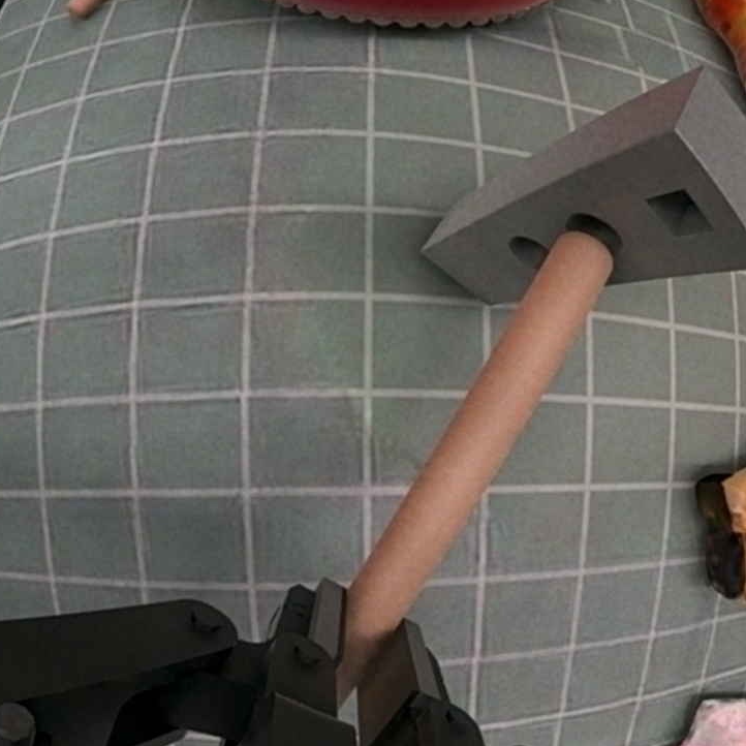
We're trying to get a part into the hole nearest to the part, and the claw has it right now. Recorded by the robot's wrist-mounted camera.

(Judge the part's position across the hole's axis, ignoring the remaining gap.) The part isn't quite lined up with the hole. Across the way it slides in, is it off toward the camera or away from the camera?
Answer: away

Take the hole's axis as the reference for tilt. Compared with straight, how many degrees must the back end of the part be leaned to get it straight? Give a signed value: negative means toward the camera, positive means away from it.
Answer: -5°

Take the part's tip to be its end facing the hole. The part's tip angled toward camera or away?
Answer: toward

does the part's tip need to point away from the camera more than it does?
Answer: yes
